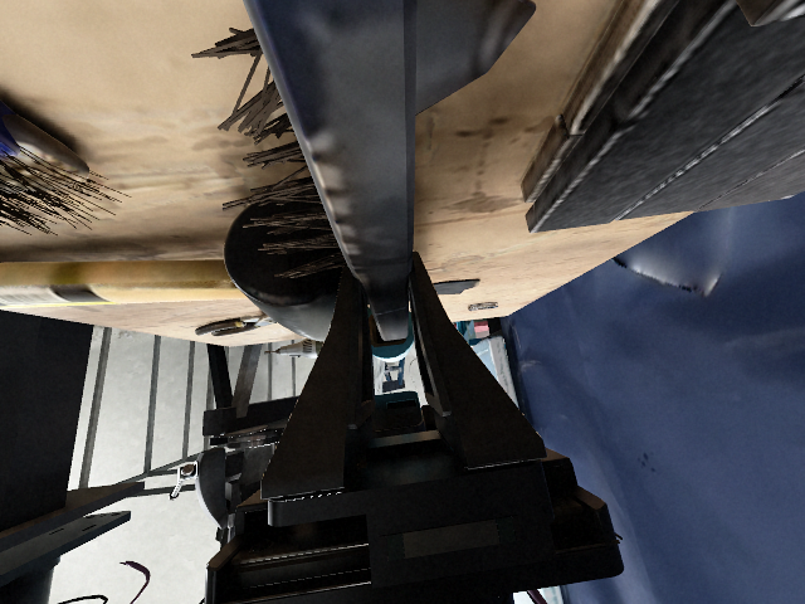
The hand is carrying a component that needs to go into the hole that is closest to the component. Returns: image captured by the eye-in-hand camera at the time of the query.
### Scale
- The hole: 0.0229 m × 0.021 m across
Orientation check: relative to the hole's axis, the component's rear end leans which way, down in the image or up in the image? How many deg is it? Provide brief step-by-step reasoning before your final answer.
Leading end at [393, 328]
50 mm back along its center line: [389, 305]
If it were straight, that would be at [391, 314]
The difference has a component of 8.9 px up in the image
At about 1.69 px/mm, that's 8.9 / 1.69 = 5.3 mm
Its rear end leans asin(5.3 / 50) = 6° that way, so its leading end points down in the image
So: up, 6°
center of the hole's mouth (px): [387, 328]
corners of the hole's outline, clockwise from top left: [370, 317], [400, 313], [403, 340], [373, 344]
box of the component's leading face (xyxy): [380, 316, 407, 341]
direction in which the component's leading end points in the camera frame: [0.02, 0.35, 0.94]
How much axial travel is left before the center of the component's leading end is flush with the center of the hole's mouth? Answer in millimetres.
Hard to tell from nearly end-on: roughly 0 to 23 mm. A look from the side would help.
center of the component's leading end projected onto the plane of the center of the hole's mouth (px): [394, 329]
